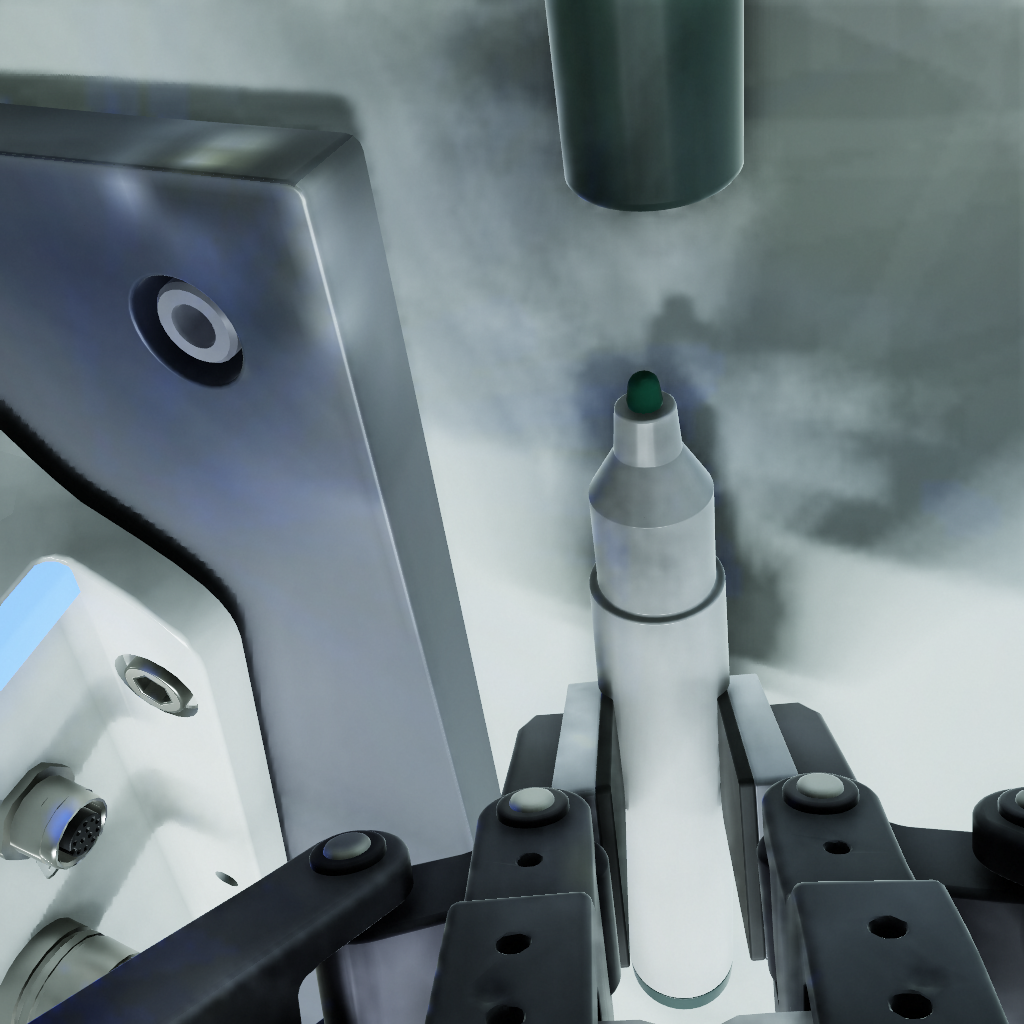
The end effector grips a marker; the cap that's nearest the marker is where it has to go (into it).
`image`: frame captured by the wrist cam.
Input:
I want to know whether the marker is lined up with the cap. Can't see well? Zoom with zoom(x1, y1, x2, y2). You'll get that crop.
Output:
zoom(390, 100, 1000, 710)
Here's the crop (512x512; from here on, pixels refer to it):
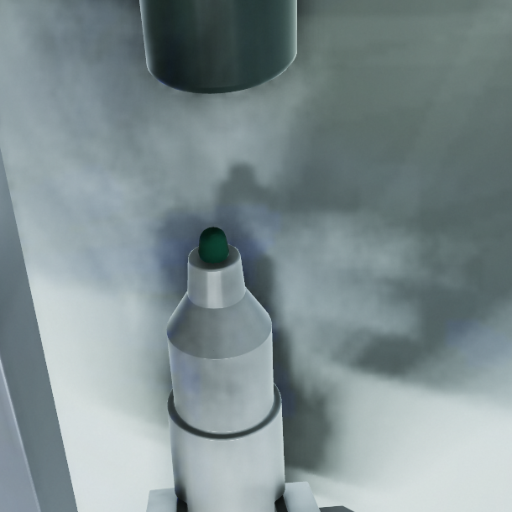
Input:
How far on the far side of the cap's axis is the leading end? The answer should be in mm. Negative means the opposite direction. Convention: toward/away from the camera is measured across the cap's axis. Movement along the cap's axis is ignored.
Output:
+0.1
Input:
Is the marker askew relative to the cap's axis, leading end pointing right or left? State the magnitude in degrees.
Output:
0 deg
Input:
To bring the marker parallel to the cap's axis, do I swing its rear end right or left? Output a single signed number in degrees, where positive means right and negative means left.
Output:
0
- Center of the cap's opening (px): (221, 58)
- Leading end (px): (212, 229)
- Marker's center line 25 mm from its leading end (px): (221, 374)
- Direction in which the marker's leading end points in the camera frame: [-0.13, -0.78, -0.61]
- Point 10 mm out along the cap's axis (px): (225, 135)
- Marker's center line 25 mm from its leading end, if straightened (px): (221, 365)
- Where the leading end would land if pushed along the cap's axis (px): (200, 60)
